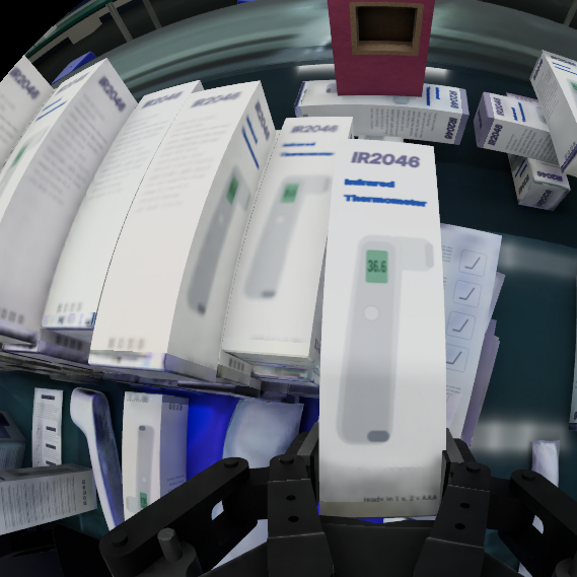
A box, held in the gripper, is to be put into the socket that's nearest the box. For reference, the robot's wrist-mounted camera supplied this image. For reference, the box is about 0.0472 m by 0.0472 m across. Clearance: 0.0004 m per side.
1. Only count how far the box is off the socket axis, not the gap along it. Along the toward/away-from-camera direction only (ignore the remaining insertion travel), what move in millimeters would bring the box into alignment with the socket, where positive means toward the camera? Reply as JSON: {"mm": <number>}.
{"mm": 10.3}
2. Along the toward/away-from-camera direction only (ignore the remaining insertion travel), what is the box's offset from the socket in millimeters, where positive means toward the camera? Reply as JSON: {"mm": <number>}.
{"mm": -10.3}
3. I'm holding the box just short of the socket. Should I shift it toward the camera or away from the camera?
I should shift it toward the camera.
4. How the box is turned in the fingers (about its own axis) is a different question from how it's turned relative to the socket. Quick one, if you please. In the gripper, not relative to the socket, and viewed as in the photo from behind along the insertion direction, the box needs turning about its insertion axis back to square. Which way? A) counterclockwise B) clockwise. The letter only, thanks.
A
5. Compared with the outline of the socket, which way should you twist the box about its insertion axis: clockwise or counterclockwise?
Twist it counterclockwise.
